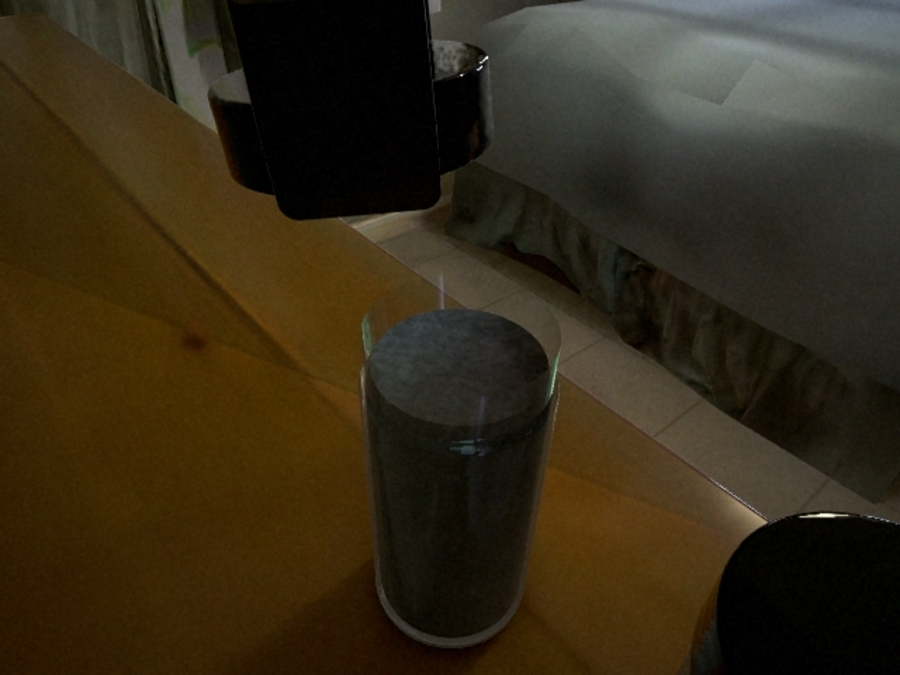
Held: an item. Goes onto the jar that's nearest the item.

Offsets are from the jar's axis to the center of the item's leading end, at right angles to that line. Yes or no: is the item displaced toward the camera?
No

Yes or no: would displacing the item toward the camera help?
Yes

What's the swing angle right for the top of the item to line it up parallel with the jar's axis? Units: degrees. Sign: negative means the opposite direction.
+7

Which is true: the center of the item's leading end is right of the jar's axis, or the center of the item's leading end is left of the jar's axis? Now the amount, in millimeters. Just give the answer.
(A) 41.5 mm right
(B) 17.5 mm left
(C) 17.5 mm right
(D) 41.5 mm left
B

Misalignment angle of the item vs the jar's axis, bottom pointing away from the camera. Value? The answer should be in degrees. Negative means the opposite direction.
-4

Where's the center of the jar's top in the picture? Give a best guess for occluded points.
[459, 360]

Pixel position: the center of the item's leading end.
[363, 147]

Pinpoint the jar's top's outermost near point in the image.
[466, 426]

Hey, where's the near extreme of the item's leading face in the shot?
[351, 196]

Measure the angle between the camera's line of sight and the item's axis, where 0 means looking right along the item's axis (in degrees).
73°

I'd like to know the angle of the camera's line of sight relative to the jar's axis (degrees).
50°

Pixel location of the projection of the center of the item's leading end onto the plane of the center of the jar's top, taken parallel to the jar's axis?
[375, 339]

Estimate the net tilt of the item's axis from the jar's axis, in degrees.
8°
